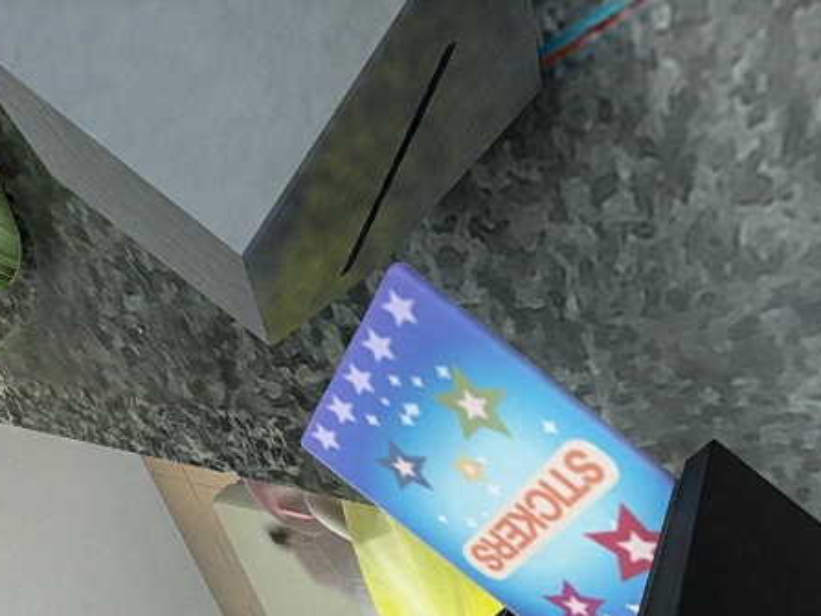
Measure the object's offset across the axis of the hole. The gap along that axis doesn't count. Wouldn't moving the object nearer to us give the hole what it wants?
No
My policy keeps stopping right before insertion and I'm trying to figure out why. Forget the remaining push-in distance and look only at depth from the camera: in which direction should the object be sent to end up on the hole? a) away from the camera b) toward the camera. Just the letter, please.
a
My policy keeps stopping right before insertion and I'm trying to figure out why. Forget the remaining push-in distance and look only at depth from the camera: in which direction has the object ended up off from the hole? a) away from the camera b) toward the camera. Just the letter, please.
b
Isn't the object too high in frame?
No
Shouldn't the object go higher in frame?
Yes
